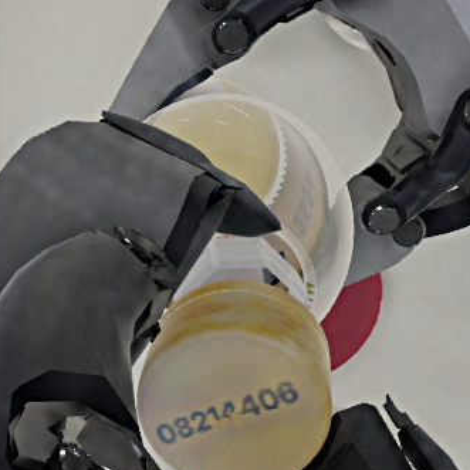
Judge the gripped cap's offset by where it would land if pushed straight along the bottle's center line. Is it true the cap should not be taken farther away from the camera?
Yes
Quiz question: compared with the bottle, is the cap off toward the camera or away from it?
Away from it
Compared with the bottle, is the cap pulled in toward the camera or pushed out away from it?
Pushed out
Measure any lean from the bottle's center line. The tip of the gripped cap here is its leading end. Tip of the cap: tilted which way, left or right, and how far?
9° to the right
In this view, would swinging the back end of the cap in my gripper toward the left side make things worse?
Yes
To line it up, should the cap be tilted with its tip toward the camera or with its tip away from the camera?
Tilt it 3° with its tip away from the camera.
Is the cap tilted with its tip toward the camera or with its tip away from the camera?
It's tilted 3° with its tip toward the camera.
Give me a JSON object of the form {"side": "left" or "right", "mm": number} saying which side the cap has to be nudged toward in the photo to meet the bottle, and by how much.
{"side": "right", "mm": 1.7}
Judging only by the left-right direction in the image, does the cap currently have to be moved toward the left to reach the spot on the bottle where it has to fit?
No
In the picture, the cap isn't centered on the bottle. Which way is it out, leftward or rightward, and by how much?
Leftward, 1.7 mm
